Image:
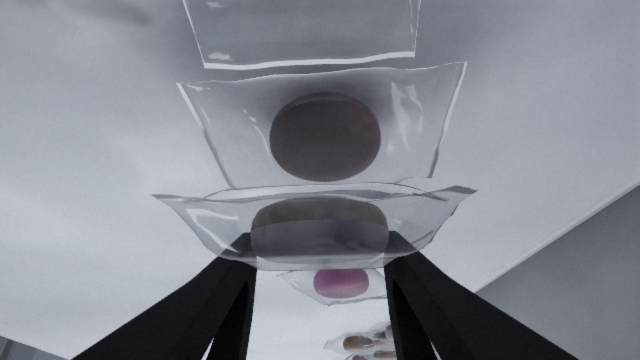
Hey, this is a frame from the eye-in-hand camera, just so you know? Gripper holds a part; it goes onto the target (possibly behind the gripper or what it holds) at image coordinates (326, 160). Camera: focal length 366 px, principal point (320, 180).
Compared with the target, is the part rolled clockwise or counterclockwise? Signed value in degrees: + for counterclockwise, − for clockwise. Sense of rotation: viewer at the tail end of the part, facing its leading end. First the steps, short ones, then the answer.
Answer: Across its leading end, its midline runs from (238, 207) to (399, 202)
Matched to the target, that would run from (239, 208) to (399, 202)
So it's rolled about 2° clockwise
Answer: -2

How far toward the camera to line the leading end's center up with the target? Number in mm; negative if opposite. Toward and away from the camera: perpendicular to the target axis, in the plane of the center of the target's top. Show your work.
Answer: Leading end at (318, 205), target at (326, 160)
Gap along the axis ≈ 22.0 mm
Pushed straight on, it lands at (317, 150)
Its miss has a component of 10.1 px toward the camera
Scale that way ≈ 1.73 px/mm
Offset = 10.1 / 1.73 = 5.8 mm
Answer: -5.8

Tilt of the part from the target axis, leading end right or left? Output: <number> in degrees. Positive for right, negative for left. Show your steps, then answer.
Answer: Leading end at (318, 205)
10 mm back along its center line: (319, 236)
If it were straight, that would be at (319, 234)
The difference has a component of 0.1 px left
At about 3.31 px/mm, that's 0.1 / 3.31 = 0.0 mm
Its tail end leans asin(0.0 / 10) = 0° that way
Answer: 0

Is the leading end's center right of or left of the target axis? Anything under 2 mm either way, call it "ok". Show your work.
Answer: Leading end at (318, 205), target at (326, 160)
Gap along the axis ≈ 22.0 mm
Pushed straight on, it lands at (317, 150)
Its miss has a component of 8.7 px left
Scale that way ≈ 2.82 px/mm
Offset = 8.7 / 2.82 = 3.1 mm
Answer: Left

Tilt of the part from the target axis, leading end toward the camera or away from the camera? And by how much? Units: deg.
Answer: 16° toward

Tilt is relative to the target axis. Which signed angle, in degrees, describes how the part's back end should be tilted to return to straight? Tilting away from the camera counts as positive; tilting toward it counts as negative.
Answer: -16°

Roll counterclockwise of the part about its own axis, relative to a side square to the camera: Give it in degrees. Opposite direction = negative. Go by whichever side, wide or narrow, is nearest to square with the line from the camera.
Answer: +2
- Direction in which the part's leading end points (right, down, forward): [-0.02, -0.95, 0.32]
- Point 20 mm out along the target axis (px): (328, 208)
